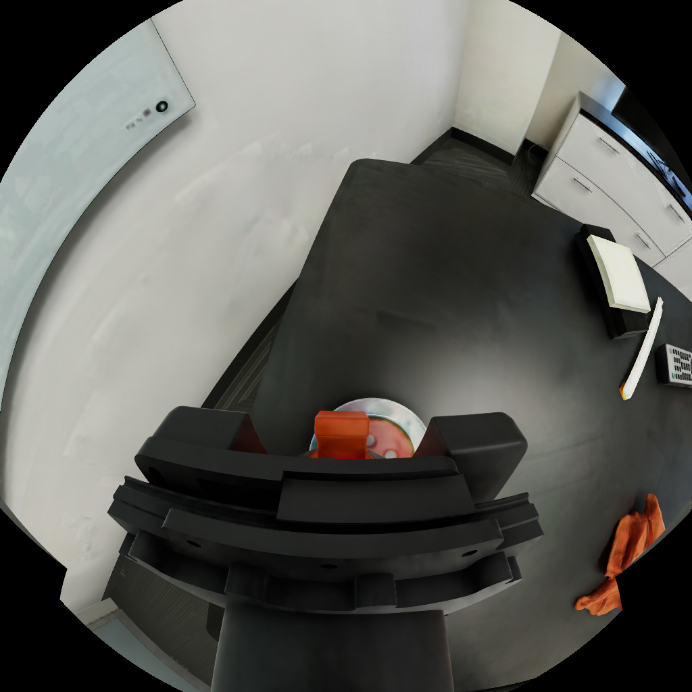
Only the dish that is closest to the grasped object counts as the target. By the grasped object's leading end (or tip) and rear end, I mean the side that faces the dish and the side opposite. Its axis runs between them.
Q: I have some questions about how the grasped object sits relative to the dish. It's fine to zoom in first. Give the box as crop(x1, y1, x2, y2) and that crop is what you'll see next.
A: crop(200, 330, 530, 660)
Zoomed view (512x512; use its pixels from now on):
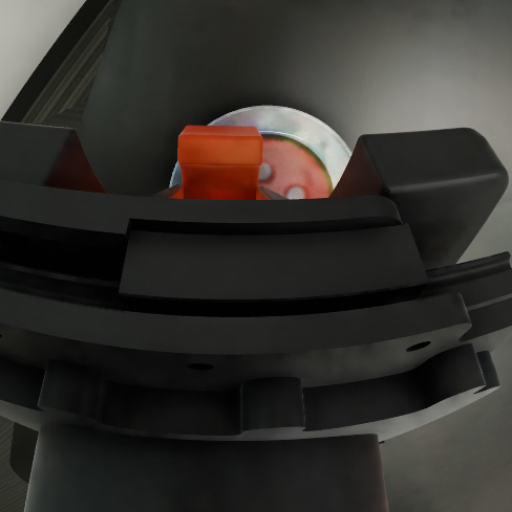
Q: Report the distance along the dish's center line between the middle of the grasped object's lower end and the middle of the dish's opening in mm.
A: Hard to tell when looking along the axis: probably 4 to 23 mm. A side view would settle it.
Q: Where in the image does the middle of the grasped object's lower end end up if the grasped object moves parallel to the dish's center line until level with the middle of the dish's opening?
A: (221, 192)
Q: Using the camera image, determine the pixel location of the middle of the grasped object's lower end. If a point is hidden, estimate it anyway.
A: (219, 194)
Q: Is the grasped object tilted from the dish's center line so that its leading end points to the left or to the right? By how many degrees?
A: 7° left
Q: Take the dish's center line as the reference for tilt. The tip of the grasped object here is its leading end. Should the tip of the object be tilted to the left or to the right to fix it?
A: The tip should be tilted to the right.
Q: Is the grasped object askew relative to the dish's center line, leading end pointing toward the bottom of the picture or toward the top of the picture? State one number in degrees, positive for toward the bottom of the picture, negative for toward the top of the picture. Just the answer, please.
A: -9
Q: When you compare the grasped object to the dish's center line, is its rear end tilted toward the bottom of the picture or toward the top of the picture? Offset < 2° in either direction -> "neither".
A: Down
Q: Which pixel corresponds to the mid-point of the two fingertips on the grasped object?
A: (217, 194)
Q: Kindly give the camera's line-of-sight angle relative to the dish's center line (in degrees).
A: 10
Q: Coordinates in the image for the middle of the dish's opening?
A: (265, 203)
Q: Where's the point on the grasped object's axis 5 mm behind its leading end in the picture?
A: (219, 198)
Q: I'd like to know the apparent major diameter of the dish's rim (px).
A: 188
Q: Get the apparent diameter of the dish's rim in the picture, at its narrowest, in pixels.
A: 179
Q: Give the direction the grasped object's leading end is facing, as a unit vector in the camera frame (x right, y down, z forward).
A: [-0.01, 0.12, 0.99]
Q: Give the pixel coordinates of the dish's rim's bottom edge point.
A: (265, 290)
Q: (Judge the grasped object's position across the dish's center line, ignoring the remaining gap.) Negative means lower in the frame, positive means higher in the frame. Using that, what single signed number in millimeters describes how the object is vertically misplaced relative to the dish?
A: +4.8 mm
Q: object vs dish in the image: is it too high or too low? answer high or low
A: high
